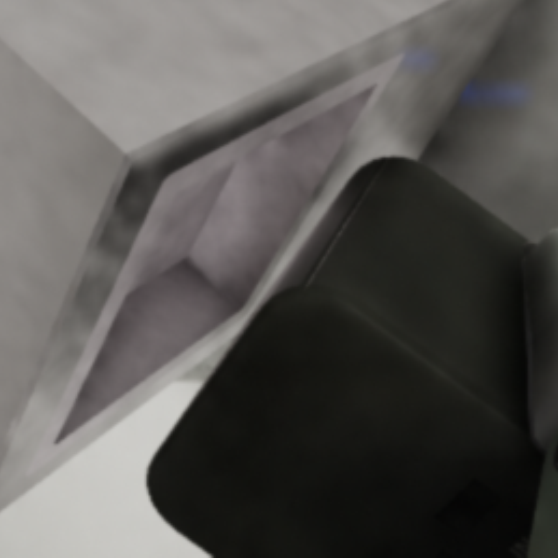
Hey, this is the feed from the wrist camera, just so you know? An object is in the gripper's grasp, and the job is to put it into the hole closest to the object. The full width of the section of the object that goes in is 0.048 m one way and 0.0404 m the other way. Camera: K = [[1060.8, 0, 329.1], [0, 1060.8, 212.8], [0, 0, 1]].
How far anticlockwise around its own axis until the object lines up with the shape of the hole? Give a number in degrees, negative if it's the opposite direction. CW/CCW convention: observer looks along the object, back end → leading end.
8

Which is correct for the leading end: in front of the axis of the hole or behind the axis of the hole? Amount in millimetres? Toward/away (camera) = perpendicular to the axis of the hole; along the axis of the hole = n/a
9 mm behind

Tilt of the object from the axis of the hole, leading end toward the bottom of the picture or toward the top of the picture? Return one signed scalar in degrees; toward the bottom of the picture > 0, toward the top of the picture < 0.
7

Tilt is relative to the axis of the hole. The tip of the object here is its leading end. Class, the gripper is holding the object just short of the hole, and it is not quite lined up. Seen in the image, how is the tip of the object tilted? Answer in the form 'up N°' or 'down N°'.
down 7°

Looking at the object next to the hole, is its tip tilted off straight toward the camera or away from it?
Its tip is tilted off toward the camera.

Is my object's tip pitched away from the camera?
No.

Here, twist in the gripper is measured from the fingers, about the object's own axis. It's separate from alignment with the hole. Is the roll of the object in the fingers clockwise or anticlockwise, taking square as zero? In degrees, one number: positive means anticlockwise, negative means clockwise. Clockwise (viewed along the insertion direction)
1
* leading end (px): (258, 305)
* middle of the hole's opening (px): (216, 263)
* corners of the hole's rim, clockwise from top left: (174, 193), (379, 81), (243, 308), (52, 447)
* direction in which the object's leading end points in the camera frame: [-0.81, -0.59, -0.02]
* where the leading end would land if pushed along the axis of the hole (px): (227, 276)
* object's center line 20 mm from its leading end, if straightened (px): (363, 403)
